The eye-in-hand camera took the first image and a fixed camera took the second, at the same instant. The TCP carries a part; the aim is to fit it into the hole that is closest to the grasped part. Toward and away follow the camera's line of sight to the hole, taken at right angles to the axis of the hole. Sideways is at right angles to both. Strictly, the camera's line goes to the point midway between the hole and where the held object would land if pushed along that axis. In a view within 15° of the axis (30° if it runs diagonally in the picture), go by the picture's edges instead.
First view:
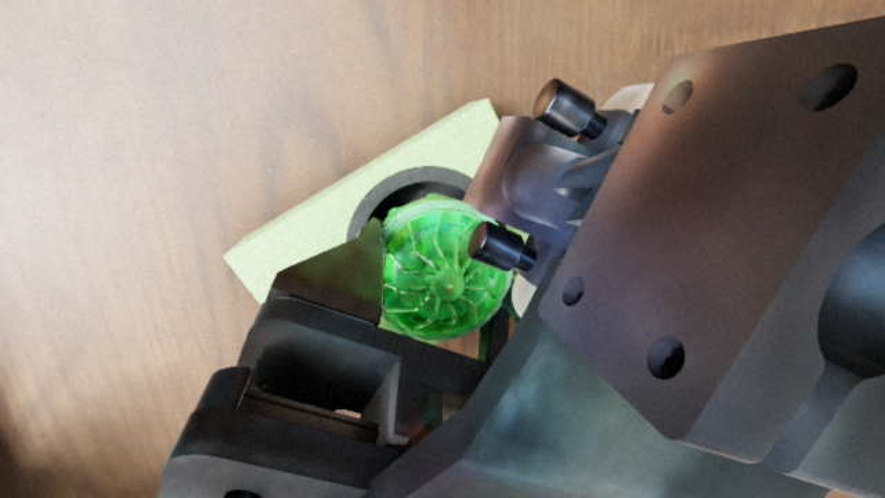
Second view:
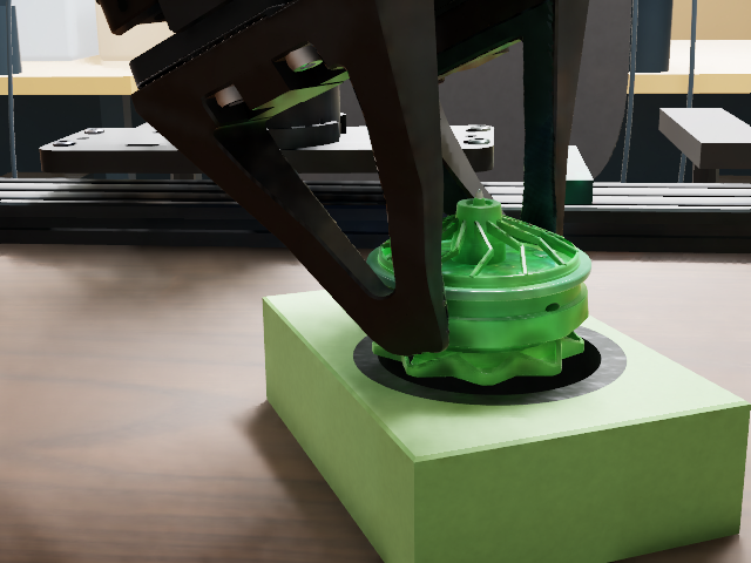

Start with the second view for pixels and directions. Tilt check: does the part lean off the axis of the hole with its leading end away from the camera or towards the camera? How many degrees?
1 deg away

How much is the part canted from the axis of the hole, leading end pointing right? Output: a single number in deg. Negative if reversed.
0

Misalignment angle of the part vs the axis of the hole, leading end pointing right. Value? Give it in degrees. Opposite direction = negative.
0

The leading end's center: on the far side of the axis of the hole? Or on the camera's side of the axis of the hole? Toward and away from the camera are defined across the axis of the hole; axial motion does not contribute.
camera's side

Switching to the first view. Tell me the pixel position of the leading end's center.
(432, 256)

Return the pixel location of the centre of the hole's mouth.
(428, 248)

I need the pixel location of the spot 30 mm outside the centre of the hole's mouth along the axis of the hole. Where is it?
(440, 272)

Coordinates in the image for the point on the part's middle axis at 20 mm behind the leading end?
(441, 272)

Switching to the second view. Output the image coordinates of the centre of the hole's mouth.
(488, 353)

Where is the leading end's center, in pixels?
(476, 346)

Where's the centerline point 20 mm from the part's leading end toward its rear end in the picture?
(478, 264)

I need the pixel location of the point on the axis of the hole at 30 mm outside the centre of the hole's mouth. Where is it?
(490, 229)

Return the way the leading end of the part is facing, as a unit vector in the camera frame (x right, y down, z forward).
[0.01, 0.96, 0.30]

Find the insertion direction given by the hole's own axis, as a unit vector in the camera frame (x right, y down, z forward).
[0.01, 0.96, 0.28]

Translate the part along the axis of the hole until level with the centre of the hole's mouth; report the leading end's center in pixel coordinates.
(476, 354)

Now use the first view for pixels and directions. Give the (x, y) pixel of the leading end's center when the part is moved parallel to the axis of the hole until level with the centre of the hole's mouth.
(432, 254)
